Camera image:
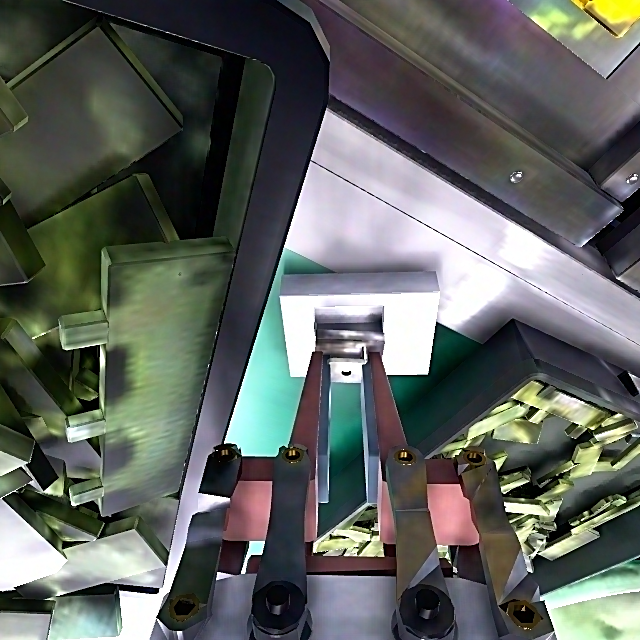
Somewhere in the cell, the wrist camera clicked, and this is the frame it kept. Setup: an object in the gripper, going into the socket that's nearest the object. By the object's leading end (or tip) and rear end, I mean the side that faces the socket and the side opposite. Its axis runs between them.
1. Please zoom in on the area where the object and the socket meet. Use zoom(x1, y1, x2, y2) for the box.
zoom(280, 270, 420, 410)
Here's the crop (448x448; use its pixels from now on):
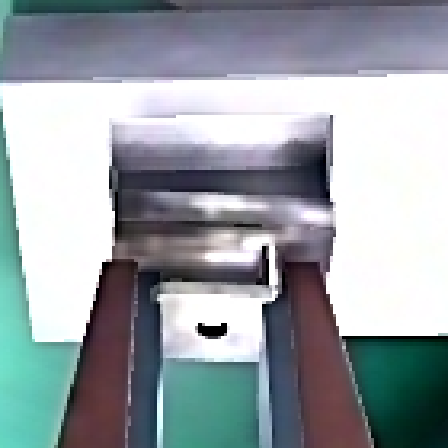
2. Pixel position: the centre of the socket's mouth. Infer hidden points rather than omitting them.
[219, 165]
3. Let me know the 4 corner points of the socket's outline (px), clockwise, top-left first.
[103, 118], [335, 113], [330, 210], [111, 214]
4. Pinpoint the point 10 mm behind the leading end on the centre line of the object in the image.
[221, 298]
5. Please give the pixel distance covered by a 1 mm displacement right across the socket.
7.9
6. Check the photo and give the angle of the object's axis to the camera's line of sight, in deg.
48°
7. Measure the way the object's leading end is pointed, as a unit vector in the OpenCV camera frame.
[0.03, -0.71, 0.70]
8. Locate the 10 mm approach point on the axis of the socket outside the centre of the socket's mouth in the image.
[221, 222]
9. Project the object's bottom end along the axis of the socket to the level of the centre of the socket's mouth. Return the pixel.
[218, 177]
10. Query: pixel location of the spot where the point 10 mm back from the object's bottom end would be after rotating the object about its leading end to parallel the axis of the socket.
[222, 297]
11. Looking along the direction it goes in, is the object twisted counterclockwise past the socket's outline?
No.
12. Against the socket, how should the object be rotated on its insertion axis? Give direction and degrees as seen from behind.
Anticlockwise 5°
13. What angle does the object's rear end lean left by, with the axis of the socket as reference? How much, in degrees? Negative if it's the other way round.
1
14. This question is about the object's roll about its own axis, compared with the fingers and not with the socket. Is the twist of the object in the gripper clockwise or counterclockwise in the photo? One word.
clockwise
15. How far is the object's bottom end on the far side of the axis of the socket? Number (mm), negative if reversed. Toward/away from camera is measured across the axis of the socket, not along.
2.1
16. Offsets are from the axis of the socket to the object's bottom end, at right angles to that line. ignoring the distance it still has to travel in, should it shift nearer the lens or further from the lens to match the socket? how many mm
nearer the lens, 2.1 mm
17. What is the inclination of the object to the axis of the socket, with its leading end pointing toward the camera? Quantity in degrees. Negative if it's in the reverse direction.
1
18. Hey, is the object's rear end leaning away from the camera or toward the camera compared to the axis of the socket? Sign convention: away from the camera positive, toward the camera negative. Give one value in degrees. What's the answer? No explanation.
1
